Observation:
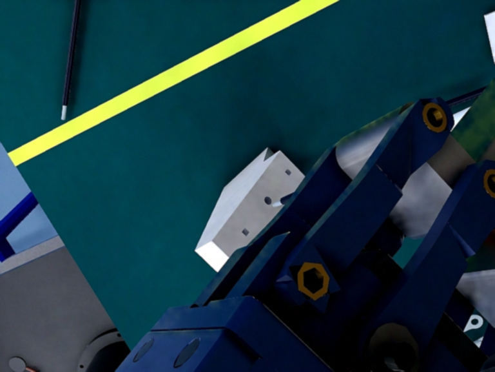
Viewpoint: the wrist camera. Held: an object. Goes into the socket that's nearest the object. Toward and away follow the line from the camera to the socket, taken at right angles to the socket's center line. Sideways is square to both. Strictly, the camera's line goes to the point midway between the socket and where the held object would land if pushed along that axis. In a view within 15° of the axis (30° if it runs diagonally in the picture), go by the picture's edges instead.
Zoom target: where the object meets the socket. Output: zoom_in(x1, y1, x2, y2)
zoom_in(220, 150, 320, 250)
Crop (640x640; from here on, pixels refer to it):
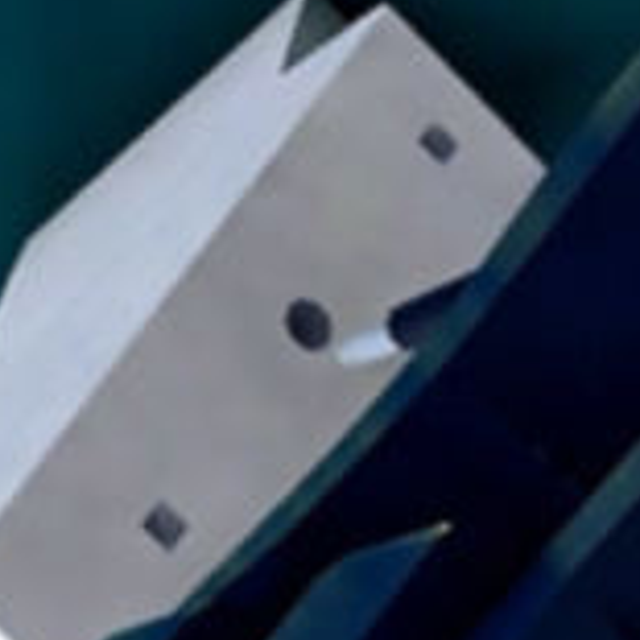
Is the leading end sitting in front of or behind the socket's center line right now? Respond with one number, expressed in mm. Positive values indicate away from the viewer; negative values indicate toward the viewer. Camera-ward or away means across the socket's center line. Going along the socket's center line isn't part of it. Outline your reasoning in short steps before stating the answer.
Leading end at [349, 353], socket at [309, 324]
Gap along the axis ≈ 9.4 mm
Pushed straight in, it lands at [285, 390]
Its miss has a component of 52.9 px toward the viewer
Scale that way ≈ 8.99 px/mm
Offset = 52.9 / 8.99 = 5.9 mm
Final answer: -5.9
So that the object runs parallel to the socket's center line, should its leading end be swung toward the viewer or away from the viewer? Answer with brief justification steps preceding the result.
If it were straight, the object would be seen about 41° from end-on
It's seen about 31° from end-on
Its back end leans 41 - 31 = 10° toward the viewer, so its leading end points away from the viewer
Final answer: toward
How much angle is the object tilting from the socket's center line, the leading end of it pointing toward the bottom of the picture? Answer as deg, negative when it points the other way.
-3
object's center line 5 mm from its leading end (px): [378, 340]
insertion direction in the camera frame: [-0.54, 0.35, 0.77]
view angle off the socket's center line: 41°
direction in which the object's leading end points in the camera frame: [-0.43, 0.23, 0.87]
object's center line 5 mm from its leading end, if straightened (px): [384, 333]
